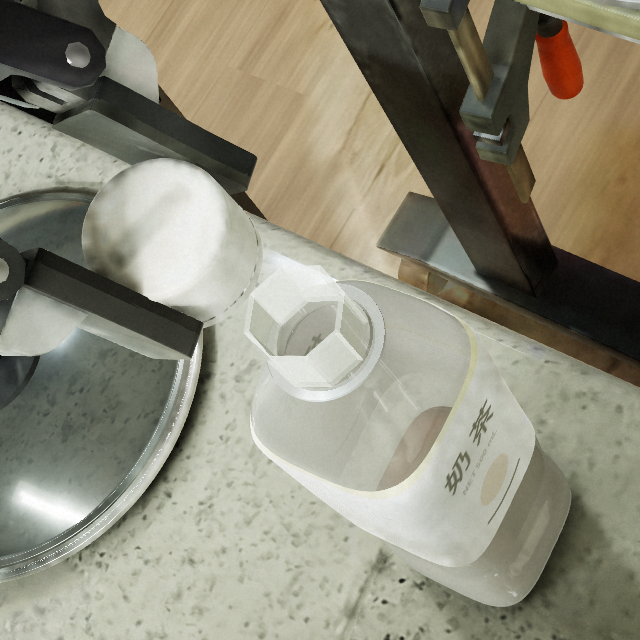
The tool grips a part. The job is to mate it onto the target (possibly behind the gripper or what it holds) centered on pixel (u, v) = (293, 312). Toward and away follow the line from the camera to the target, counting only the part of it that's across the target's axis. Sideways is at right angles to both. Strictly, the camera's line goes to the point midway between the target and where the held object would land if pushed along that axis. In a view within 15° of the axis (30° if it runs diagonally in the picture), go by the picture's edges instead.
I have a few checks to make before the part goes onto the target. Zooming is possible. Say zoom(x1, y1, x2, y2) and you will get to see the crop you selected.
zoom(90, 110, 470, 490)
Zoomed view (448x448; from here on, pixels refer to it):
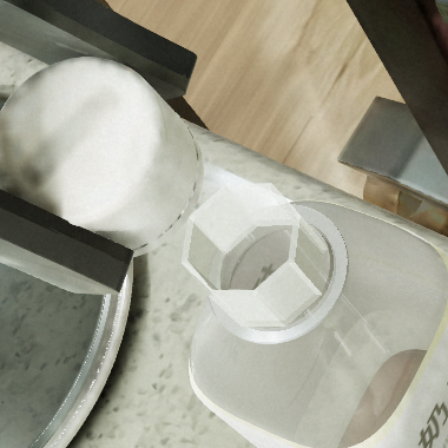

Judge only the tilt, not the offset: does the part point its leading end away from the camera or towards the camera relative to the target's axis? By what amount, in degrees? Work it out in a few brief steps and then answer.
If it were straight, the part would be seen about 36° from end-on
It's seen about 27° from end-on
Its back end leans 36 - 27 = 9° towards the camera, so its leading end points away from the camera
Answer: 9° away

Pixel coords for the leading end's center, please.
(121, 180)

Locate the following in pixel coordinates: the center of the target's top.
(240, 238)

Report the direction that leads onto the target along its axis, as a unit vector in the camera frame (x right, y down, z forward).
[0.33, 0.38, 0.86]

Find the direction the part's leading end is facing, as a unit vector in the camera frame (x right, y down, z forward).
[0.23, 0.28, 0.93]

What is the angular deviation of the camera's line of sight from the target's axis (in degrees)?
31

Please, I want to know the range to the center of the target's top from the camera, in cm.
28.9 cm

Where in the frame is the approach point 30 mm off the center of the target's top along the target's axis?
(183, 175)

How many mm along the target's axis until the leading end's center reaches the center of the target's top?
36.4 mm

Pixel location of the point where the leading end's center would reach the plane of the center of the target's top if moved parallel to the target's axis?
(197, 255)
